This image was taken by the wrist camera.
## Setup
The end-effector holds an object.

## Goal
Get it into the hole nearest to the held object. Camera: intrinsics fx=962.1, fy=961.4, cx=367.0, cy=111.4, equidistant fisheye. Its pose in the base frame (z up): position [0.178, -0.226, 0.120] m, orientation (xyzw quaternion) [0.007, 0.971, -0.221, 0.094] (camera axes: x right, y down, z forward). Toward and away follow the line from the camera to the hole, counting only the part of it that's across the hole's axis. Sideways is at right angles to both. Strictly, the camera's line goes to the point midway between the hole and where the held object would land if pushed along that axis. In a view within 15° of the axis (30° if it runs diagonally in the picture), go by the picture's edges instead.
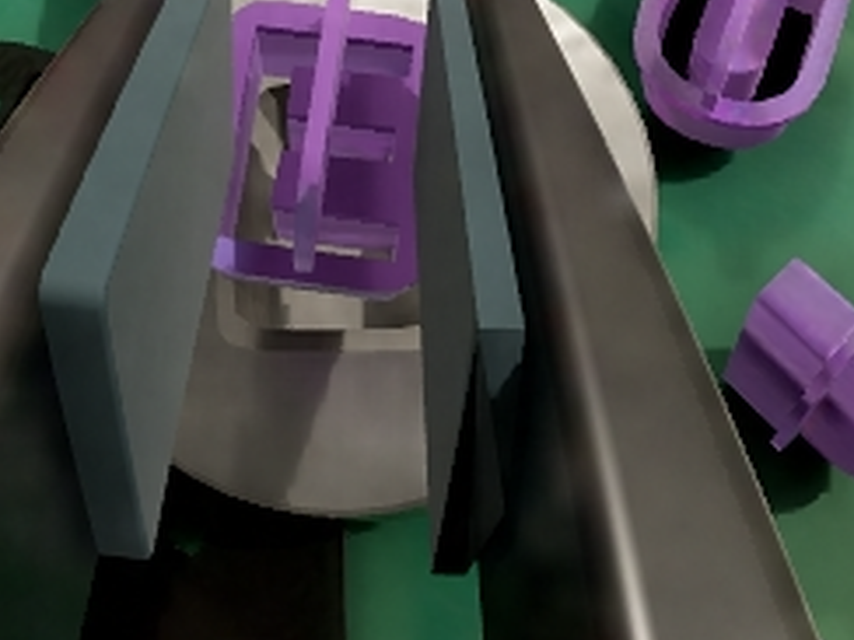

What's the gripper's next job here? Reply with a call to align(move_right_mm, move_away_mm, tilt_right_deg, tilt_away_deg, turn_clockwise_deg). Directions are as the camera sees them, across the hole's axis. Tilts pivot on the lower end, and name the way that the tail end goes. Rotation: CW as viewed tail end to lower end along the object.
align(0.6, 0.5, -10, 9, -5)
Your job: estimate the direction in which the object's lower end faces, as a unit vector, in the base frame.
[0.23, -0.05, -0.97]
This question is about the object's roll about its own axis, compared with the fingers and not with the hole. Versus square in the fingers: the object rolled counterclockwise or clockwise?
Clockwise
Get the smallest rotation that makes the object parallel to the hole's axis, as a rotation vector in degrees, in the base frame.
[3, 13, 0]
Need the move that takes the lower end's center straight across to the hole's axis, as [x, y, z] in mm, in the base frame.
[-0.2, -0.7, 0.0]
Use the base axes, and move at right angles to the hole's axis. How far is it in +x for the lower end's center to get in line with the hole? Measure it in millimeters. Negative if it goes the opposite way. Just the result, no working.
-0.2
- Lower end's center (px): (322, 178)
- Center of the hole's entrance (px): (341, 198)
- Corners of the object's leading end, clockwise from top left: (253, 63), (422, 84), (398, 302), (215, 277)
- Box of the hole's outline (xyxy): [229, 73, 448, 329]
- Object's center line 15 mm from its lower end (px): (322, 123)
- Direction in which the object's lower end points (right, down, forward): [-0.05, 0.39, 0.92]
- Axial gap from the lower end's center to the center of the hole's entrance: 8.0 mm
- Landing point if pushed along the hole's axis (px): (338, 204)
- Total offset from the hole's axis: 0.7 mm
